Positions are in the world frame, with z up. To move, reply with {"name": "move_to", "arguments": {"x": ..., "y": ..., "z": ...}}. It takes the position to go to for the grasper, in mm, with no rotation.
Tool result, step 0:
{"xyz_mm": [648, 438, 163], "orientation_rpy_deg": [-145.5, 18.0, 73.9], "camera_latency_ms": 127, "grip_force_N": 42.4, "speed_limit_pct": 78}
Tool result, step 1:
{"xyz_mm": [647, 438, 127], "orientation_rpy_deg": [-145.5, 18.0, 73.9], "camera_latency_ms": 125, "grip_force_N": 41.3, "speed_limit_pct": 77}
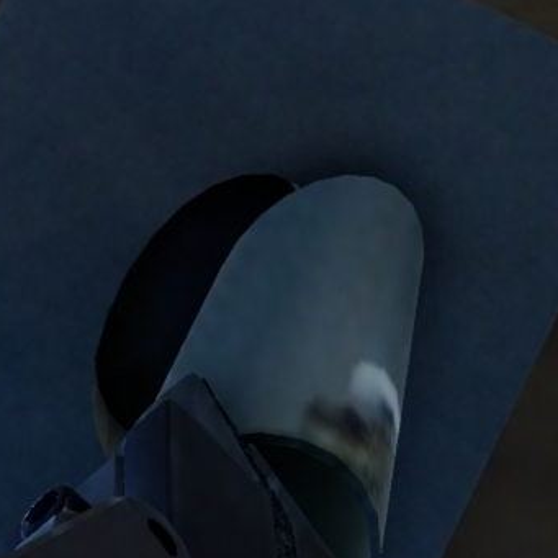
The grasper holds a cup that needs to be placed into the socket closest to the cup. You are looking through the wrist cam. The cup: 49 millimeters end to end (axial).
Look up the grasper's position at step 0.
[648, 438, 163]
